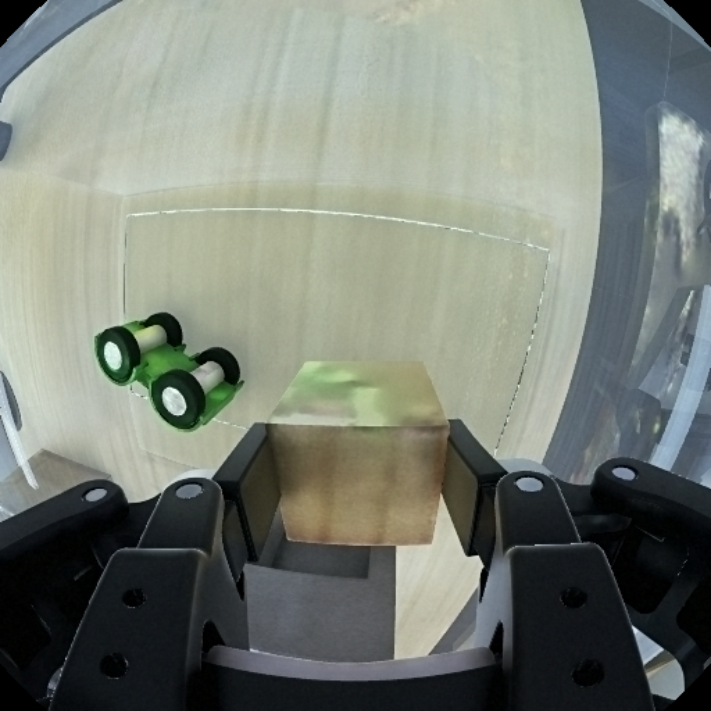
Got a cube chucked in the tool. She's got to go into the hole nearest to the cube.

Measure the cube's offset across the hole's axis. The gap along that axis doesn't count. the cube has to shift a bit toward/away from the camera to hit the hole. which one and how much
away, 7.1 mm
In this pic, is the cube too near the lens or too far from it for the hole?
Too near
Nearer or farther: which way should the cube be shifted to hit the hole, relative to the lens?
Farther
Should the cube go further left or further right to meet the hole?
left
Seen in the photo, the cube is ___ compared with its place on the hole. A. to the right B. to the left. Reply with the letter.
A
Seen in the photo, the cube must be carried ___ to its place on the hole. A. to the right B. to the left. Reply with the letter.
B
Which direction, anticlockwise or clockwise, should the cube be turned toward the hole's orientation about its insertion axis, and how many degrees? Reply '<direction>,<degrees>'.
clockwise,2
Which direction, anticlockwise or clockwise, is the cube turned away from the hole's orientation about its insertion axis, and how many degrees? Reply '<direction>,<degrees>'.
anticlockwise,2
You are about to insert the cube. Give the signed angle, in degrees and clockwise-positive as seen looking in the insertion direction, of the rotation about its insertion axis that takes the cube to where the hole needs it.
+2°
